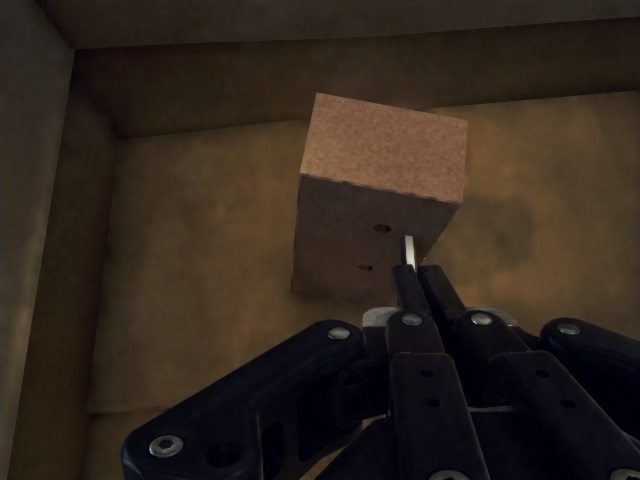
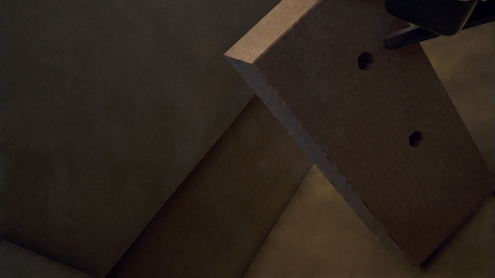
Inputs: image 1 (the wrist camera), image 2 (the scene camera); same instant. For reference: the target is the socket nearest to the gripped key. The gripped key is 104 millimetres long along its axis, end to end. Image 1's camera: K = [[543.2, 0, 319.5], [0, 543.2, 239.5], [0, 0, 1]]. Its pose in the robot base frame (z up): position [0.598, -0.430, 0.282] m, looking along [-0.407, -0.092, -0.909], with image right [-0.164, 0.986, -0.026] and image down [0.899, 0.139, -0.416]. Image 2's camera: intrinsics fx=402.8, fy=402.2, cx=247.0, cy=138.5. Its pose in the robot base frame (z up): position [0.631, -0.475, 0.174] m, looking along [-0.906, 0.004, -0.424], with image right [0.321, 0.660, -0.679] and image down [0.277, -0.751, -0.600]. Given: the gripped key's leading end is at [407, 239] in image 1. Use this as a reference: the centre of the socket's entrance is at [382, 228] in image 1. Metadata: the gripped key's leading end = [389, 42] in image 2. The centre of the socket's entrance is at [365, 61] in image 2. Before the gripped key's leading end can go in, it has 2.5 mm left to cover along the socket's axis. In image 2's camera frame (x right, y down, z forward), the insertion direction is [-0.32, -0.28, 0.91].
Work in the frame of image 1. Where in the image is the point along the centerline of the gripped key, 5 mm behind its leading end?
[408, 250]
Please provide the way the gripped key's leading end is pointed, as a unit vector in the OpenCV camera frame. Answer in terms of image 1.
[0.04, -0.80, 0.60]
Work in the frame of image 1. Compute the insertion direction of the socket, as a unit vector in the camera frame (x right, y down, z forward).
[0.16, -0.90, 0.41]
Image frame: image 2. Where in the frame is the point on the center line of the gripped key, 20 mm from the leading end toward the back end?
[429, 29]
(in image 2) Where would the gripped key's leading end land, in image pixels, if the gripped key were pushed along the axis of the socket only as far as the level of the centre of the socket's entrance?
[384, 42]
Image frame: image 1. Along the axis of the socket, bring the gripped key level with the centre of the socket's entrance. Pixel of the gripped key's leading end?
[408, 232]
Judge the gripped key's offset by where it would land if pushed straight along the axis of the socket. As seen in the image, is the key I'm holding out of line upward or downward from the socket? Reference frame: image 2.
upward
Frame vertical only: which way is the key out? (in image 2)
Toward the top
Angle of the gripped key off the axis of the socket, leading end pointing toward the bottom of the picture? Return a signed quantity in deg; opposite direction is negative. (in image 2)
+13
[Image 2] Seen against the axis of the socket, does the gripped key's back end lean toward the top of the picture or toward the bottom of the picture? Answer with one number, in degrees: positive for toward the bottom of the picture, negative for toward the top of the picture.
-13
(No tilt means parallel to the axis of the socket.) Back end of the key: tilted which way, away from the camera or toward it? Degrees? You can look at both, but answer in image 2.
Toward the camera, 6°
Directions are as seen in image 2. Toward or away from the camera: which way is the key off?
Away from the camera
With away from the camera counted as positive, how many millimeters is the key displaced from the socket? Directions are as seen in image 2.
6.1 mm
